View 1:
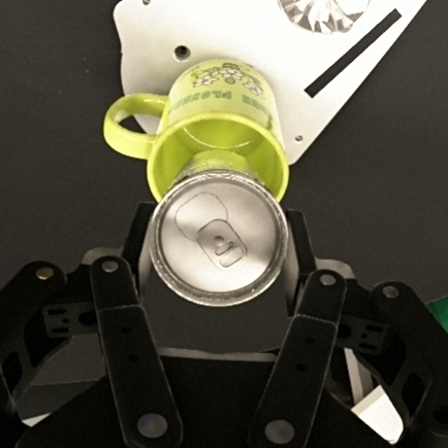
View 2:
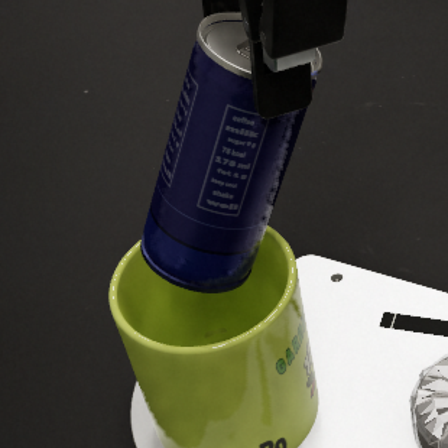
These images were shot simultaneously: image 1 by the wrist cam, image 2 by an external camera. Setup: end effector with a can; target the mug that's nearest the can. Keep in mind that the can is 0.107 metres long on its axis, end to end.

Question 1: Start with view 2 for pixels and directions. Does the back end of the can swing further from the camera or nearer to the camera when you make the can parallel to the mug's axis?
nearer
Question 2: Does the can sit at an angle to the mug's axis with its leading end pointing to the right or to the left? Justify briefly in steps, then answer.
Leading end at (195, 257)
50 mm back along its center line: (224, 163)
If it were straight, that would be at (173, 172)
The difference has a component of 52.4 px to the right
At about 2.42 px/mm, that's 52.4 / 2.42 = 21.7 mm
Its back end leans asin(21.7 / 50) = 26° that way, so its leading end points to the left
=> left
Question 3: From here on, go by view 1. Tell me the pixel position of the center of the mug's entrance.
(217, 177)
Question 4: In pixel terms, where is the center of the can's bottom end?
(217, 191)
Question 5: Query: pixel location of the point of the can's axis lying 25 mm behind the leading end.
(217, 199)
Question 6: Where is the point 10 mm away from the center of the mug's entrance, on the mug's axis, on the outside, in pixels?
(217, 187)
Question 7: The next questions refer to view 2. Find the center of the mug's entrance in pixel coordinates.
(201, 278)
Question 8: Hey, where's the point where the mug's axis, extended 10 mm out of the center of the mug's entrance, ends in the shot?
(197, 263)
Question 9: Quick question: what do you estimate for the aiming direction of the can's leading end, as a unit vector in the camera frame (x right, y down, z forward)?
[-0.26, 0.76, 0.60]
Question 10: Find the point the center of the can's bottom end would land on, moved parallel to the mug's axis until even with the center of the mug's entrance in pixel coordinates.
(201, 279)
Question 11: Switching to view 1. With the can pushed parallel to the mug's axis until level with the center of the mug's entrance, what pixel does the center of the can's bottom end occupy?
(218, 177)
